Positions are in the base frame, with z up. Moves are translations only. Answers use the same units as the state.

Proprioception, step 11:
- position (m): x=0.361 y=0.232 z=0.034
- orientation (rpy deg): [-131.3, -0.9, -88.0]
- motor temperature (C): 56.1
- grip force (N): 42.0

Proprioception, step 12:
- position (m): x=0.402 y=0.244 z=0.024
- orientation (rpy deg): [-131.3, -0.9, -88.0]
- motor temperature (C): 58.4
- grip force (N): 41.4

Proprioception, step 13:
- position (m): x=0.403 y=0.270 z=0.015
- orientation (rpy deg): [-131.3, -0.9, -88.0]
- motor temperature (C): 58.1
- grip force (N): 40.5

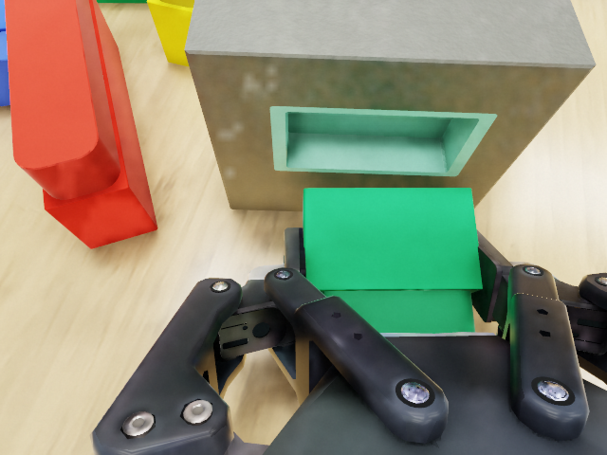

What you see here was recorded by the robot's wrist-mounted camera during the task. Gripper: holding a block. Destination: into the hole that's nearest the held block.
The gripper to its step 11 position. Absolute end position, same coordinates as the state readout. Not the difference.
x=0.361 y=0.232 z=0.034
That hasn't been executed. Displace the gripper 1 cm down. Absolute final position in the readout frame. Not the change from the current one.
x=0.403 y=0.270 z=0.005
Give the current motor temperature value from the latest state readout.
58.1 C
